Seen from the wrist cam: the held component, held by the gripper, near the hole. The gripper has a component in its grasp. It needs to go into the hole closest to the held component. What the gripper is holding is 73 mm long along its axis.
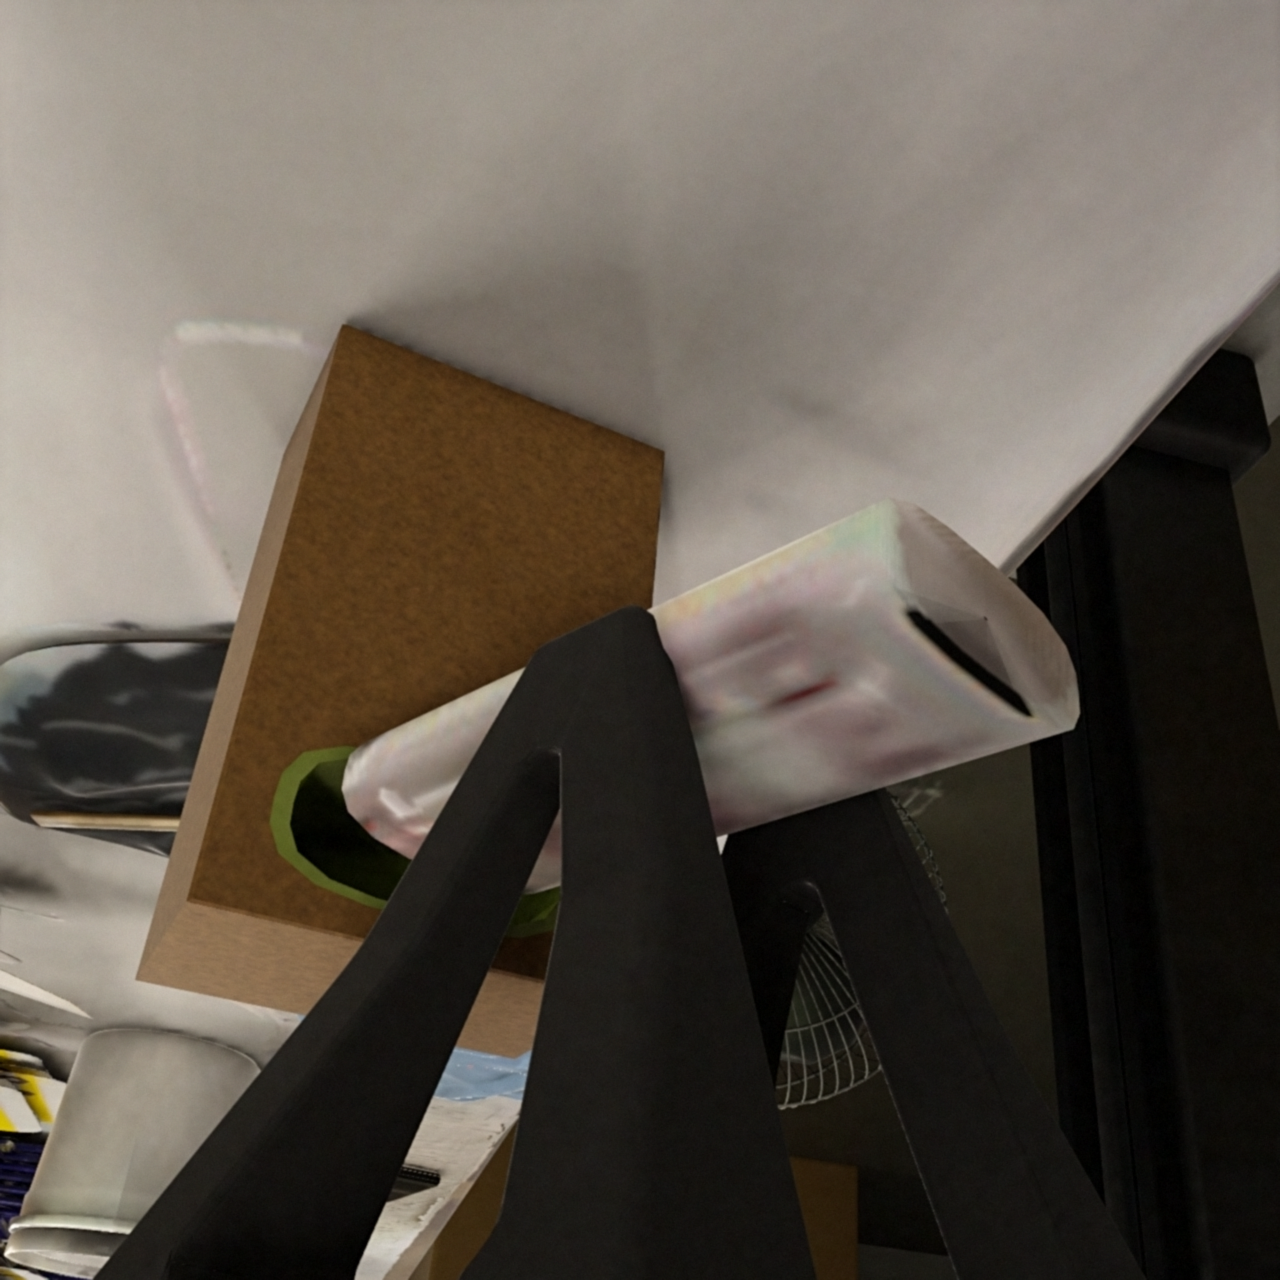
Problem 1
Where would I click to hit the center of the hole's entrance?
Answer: (433, 841)
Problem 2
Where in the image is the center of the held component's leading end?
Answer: (451, 820)
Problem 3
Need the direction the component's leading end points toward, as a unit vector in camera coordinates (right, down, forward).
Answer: [-0.71, 0.32, 0.63]
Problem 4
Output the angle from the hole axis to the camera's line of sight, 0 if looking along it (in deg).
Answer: 28 degrees
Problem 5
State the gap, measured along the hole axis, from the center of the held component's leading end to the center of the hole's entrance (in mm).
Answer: 7 mm
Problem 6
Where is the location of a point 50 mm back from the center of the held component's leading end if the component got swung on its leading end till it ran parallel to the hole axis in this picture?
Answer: (643, 629)
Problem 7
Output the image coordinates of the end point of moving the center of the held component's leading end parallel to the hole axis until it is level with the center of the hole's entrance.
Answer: (430, 841)
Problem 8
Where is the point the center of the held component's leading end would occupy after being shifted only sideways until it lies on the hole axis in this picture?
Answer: (454, 821)
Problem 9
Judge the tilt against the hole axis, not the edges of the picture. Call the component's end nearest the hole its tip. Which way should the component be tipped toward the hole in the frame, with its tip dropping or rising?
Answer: dropping
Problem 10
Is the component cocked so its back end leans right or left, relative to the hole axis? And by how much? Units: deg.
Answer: Right, 18 degrees
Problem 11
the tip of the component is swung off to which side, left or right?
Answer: left
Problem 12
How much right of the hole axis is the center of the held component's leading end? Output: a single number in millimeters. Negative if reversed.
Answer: 0
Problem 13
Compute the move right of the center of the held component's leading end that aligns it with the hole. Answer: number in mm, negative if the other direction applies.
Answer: 0
